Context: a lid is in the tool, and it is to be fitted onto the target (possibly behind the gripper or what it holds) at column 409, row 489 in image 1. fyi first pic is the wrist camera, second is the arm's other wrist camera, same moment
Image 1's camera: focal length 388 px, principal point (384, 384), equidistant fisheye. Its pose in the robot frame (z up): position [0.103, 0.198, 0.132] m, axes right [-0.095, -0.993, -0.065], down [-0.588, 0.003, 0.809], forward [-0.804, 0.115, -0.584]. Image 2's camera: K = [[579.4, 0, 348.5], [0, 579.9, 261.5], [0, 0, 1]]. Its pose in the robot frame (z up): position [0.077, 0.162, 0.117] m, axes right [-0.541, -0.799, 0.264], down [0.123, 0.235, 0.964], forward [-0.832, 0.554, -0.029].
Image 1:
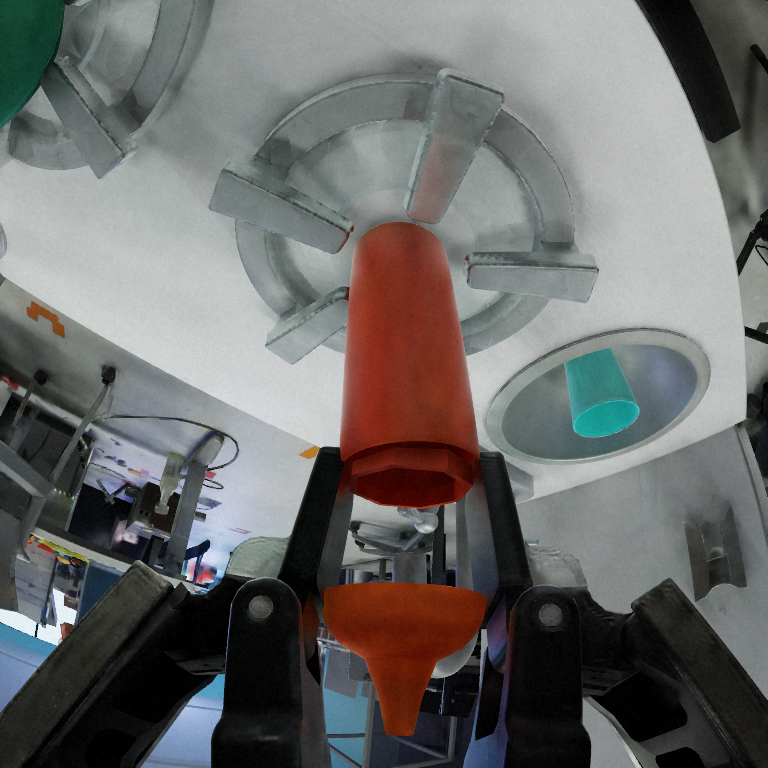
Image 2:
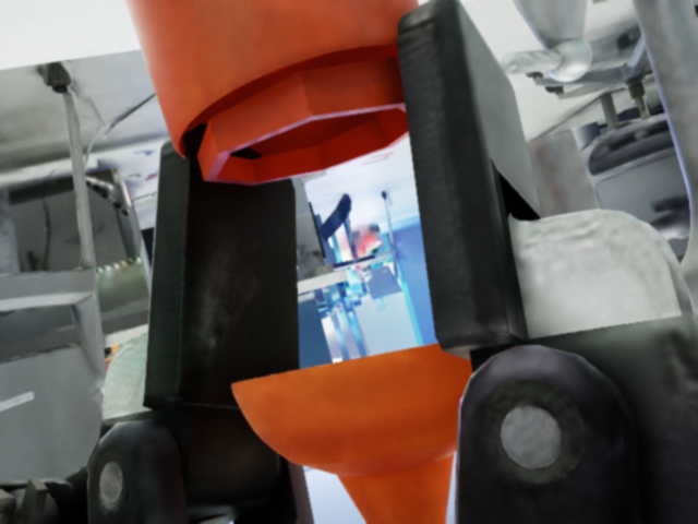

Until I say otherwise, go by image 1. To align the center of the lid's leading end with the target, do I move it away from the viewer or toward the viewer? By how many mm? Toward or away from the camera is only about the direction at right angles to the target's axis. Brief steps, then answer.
Image 1: leading end at (403, 602), target at (409, 489)
Image 2: leading end at (373, 353), target at (318, 149)
Let g be the gap along the axis, d the offset away from image 1's camera, and s the offset to the right in image 1
s ≈ -0.1 mm
In image 1 it looks 24.7 mm out along the axis: 0.94 g + 0.35 d = 24.7
In image 2 it looks -0.1 mm across the axis (right is positive): 0.51 d + 0.86 s = -0.1
Solving: g = 26.3 mm, d = 0.0 mm
=> 0.0 mm
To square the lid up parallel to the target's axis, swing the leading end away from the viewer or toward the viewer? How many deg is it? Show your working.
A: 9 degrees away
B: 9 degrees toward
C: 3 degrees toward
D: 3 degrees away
If it were straight, the lid would be seen about 86° from end-on
It's seen about 77° from end-on
Its back end leans 86 - 77 = 9° toward the viewer, so its leading end points away from the viewer
=> B
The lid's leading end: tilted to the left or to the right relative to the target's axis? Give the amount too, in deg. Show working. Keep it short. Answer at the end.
Leading end at (403, 602)
20 mm back along its center line: (396, 692)
If it were straight, that would be at (397, 691)
The difference has a component of 1.7 px to the left
At about 5.02 px/mm, that's 1.7 / 5.02 = 0.3 mm
Its back end leans asin(0.3 / 20) = 1° that way, so its leading end points to the right
=> right, 1 degree
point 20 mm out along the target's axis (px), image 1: (405, 573)
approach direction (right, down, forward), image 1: [0.07, -0.81, 0.58]
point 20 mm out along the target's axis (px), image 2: (360, 303)
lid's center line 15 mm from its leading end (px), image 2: (394, 477)
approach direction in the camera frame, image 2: [-0.26, -0.96, 0.03]
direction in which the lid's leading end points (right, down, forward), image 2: [-0.16, -0.97, 0.16]
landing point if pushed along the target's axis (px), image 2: (317, 149)
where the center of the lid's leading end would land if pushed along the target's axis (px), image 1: (409, 489)
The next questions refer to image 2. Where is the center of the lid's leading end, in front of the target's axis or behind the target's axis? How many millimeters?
0.0 mm
